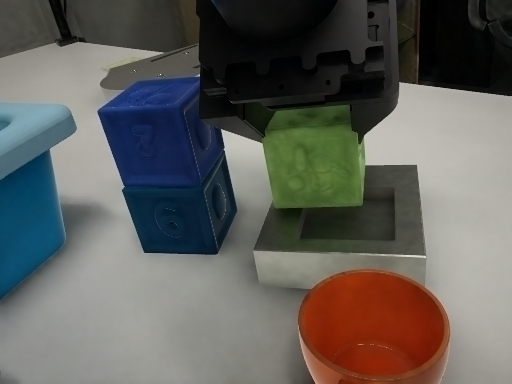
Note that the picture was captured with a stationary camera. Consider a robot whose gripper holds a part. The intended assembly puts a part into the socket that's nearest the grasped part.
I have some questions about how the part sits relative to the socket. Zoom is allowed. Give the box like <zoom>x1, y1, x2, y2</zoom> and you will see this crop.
<zoom>200, 10, 460, 270</zoom>
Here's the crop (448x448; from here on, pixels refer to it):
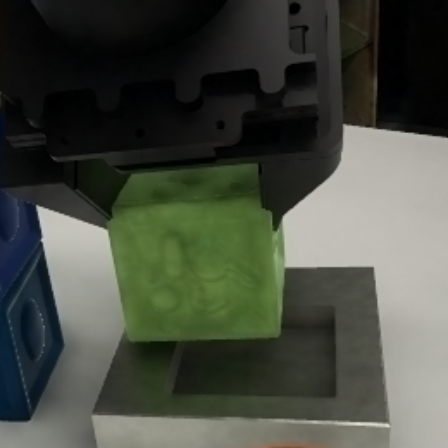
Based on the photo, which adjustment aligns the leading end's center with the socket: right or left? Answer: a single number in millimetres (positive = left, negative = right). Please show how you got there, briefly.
Leading end at (210, 301), socket at (253, 347)
Gap along the axis ≈ 4.2 mm
Pushed straight in, it lands at (211, 311)
Its miss has a component of 39.5 px left
Scale that way ≈ 2.76 px/mm
Offset = 39.5 / 2.76 = 14.3 mm
=> -14.3
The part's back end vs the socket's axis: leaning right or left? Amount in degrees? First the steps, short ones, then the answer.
Leading end at (210, 301)
50 mm back along its center line: (195, 179)
If it were straight, that would be at (200, 178)
The difference has a component of 4.7 px left
At about 2.9 px/mm, that's 4.7 / 2.9 = 1.6 mm
Its back end leans asin(1.6 / 50) = 2° that way, so its leading end points right
=> 2° left
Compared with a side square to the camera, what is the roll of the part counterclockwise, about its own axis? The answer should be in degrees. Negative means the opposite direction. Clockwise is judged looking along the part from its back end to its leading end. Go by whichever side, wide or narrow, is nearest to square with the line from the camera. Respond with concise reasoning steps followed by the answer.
Across its leading end, its midline runs from (141, 304) to (283, 299)
Square to the camera, that would run from (140, 310) to (282, 292)
So it's rolled about 10° clockwise
=> -10
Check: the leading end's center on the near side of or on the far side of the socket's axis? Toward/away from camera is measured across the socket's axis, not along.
Far side
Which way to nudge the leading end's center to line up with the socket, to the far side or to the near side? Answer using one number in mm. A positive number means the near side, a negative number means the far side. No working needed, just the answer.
26.1
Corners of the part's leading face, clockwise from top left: (153, 270), (285, 263), (280, 340), (127, 343)
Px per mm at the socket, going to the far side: 1.6
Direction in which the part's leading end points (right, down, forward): [0.18, 0.85, 0.50]
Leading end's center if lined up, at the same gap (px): (253, 337)
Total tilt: 2°
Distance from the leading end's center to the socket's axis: 29.8 mm
